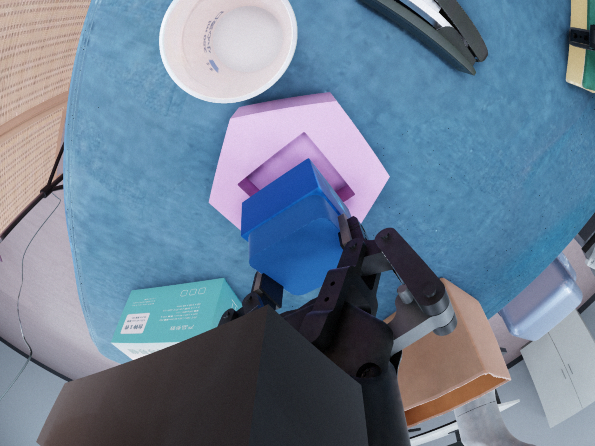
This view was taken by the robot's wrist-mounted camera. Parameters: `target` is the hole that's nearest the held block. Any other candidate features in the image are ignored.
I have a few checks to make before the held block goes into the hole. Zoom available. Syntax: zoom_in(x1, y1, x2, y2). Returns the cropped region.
zoom_in(210, 90, 430, 310)
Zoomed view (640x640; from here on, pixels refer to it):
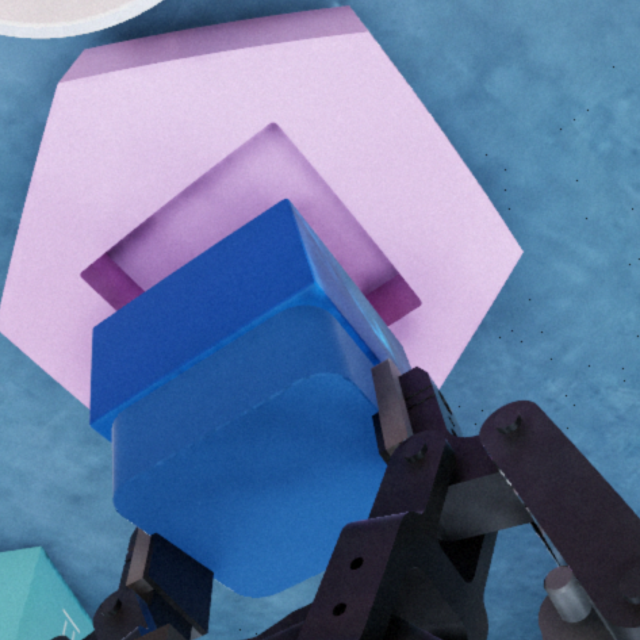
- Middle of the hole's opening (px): (253,288)
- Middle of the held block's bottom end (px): (253,338)
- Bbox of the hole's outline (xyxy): [78, 120, 423, 423]
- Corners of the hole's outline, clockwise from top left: (78,274), (274,120), (423,303), (236,423)
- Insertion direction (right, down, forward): [-0.02, -0.60, 0.80]
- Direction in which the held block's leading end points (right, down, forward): [-0.13, -0.67, 0.73]
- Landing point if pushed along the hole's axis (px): (253,324)

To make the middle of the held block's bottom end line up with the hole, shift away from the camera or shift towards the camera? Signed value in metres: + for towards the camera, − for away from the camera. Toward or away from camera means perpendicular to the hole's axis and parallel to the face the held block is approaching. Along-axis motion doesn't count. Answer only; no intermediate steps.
0.012

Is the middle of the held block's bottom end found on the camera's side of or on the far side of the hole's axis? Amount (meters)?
0.012 m to the far side

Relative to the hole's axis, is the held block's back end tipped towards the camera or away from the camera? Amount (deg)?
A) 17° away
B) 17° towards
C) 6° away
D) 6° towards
C

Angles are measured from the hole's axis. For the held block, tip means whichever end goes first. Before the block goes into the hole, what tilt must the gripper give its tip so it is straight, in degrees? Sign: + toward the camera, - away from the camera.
-6°

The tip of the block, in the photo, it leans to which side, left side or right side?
left

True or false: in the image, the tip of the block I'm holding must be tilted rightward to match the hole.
True

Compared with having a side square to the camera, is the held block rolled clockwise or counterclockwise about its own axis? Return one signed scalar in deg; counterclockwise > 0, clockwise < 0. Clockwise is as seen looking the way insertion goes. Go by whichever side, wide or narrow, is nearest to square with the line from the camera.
26

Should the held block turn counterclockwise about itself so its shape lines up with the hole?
Yes

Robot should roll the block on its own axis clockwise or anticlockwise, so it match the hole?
anticlockwise
